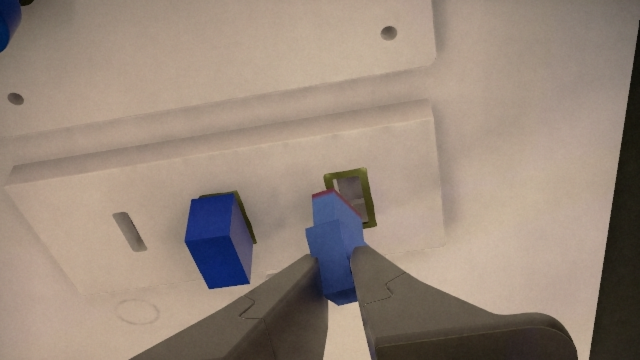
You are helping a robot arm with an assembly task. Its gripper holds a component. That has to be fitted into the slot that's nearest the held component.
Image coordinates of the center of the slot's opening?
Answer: [351, 202]

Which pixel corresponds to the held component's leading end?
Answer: [337, 205]

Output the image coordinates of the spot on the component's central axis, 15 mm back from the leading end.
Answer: [342, 256]

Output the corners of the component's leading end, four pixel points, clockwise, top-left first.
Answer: [311, 194], [333, 187], [361, 214], [340, 220]

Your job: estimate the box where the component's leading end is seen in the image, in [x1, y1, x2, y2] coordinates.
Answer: [311, 187, 361, 220]

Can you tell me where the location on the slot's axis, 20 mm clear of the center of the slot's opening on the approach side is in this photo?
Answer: [355, 257]

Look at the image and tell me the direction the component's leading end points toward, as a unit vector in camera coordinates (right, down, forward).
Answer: [-0.07, -0.86, 0.51]

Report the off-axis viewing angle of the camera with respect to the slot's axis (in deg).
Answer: 46 deg

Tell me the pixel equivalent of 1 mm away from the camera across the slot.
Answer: 2.5

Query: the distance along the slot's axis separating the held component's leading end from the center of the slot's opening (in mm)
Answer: 5.0 mm

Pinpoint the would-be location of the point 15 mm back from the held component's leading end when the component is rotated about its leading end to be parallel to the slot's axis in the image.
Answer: [339, 247]

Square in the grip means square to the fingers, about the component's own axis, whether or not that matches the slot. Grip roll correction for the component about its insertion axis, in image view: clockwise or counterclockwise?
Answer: clockwise

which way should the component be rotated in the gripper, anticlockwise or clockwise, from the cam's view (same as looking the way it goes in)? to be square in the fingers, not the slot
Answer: clockwise

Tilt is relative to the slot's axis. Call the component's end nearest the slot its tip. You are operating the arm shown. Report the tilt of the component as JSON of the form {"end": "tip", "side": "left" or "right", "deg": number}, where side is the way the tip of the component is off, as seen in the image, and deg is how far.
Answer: {"end": "tip", "side": "left", "deg": 2}

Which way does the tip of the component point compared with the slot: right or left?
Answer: Left

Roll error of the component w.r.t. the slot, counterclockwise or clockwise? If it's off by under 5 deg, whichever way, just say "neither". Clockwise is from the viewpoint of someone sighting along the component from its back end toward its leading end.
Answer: counterclockwise

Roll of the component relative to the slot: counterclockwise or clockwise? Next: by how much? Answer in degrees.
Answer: counterclockwise, 17 deg

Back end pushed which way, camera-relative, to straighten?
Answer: Toward the camera.

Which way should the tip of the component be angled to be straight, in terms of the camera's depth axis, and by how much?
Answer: Away from the camera, 16°

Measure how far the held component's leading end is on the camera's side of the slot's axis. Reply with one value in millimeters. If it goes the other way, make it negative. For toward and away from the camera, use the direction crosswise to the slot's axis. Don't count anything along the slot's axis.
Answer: 4.3

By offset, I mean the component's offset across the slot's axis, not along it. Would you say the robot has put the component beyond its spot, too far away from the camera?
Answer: No

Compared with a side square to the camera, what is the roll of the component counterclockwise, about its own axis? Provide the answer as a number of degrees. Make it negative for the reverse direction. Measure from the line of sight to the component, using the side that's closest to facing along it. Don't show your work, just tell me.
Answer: 23
